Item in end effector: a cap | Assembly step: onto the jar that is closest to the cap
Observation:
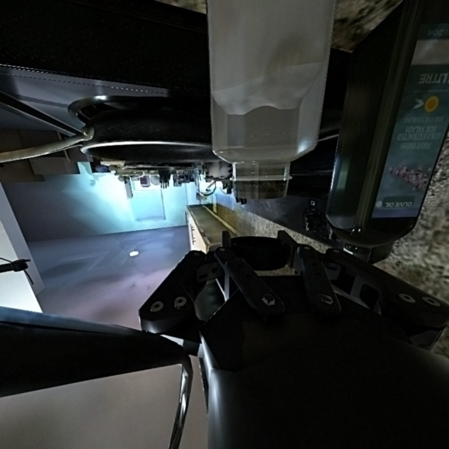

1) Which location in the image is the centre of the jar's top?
(259, 195)
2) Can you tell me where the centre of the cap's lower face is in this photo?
(256, 240)
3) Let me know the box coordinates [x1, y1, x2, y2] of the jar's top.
[233, 192, 285, 199]
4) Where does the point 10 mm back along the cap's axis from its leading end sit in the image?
(256, 251)
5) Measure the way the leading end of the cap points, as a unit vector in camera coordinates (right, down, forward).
[0.00, -1.00, -0.09]
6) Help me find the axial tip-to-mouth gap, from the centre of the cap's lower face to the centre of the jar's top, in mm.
41
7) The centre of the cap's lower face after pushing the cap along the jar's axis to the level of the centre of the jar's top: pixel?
(258, 197)
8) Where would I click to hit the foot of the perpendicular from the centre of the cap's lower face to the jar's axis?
(257, 235)
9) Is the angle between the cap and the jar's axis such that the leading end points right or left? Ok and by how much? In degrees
1.1° left
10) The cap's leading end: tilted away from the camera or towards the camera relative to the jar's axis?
Away
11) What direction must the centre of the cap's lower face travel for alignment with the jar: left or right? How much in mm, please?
1 mm right
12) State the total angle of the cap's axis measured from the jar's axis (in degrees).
12.1
